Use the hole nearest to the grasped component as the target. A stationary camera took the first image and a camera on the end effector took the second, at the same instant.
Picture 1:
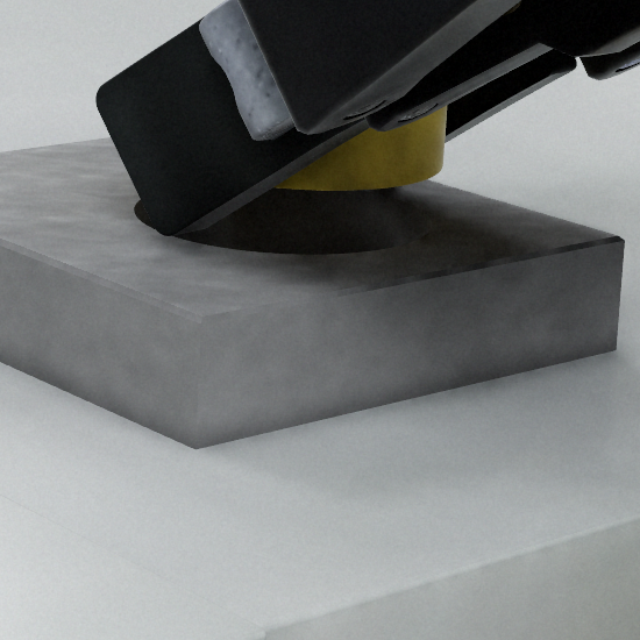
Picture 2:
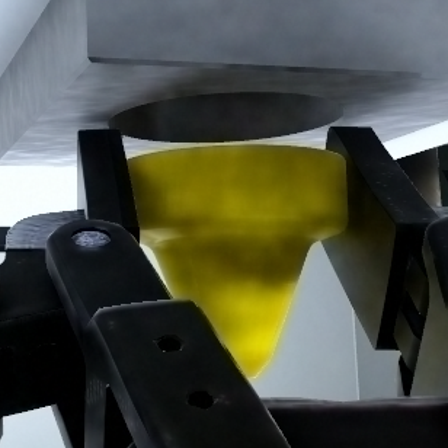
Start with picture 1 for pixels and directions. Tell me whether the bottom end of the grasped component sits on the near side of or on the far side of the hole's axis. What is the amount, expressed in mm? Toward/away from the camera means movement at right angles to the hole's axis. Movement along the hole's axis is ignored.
1.0 mm to the near side

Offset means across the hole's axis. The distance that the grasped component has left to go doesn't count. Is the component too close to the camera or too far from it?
Too close

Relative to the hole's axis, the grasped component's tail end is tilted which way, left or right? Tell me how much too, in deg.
0.4° right

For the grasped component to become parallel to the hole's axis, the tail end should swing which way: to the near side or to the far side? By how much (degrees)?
0.6° to the near side

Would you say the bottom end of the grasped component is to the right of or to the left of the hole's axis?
Right

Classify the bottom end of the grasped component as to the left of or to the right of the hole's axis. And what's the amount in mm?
1.7 mm right
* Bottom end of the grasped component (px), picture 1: [298, 158]
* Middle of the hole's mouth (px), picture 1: [282, 215]
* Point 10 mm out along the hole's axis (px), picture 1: [286, 142]
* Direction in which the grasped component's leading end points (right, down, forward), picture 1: [-0.05, 0.98, 0.20]
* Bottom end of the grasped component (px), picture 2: [227, 165]
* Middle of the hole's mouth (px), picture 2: [224, 120]
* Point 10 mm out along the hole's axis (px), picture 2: [226, 178]
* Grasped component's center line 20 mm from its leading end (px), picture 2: [231, 284]
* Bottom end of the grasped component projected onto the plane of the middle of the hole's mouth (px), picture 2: [225, 117]
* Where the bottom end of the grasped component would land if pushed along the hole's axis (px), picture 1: [295, 217]
